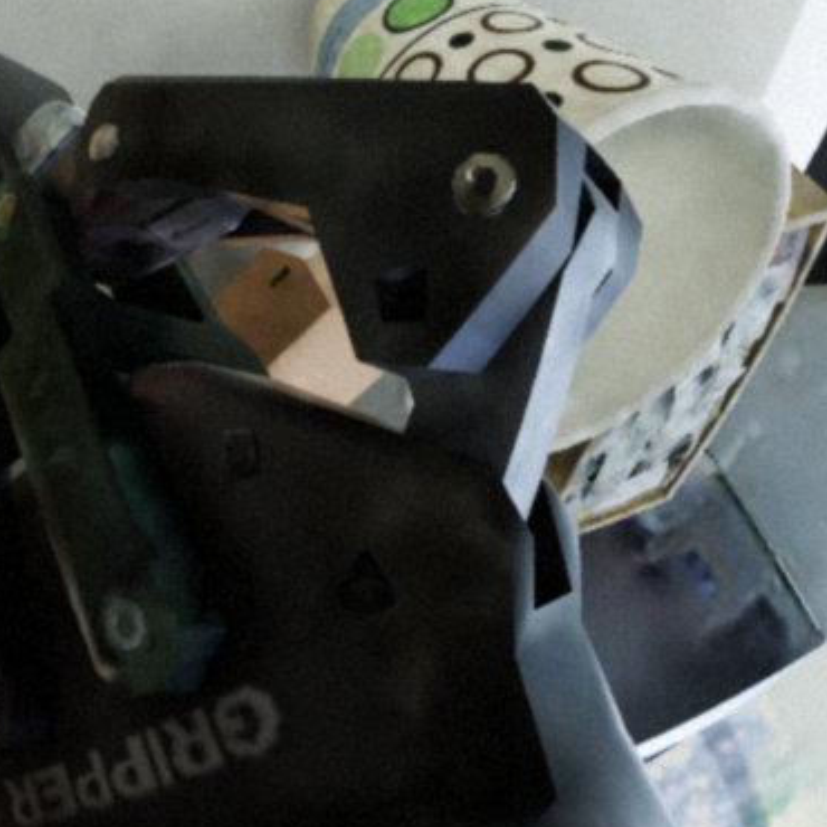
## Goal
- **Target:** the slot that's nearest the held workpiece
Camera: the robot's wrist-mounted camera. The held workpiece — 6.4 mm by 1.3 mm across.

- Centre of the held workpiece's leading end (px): (315, 250)
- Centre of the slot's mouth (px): (279, 276)
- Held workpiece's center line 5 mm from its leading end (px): (304, 246)
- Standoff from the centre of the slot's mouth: 0.001 m
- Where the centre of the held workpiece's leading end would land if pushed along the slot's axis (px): (318, 251)

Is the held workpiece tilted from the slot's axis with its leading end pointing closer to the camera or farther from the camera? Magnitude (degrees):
Can't tell exactly from this view: somewhere between 3 degrees closer and 30 degrees farther. I'd look again from closer, or from another side.

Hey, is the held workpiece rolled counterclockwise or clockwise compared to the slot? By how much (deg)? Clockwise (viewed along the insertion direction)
Can't tell exactly from this view: somewhere between 11 degrees clockwise and 19 degrees counterclockwise. I'd look again from closer, or from another side.

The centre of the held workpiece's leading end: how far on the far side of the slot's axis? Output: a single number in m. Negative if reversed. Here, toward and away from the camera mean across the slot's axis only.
-0.010

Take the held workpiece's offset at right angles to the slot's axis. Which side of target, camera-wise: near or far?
Near.
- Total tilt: 5 degrees
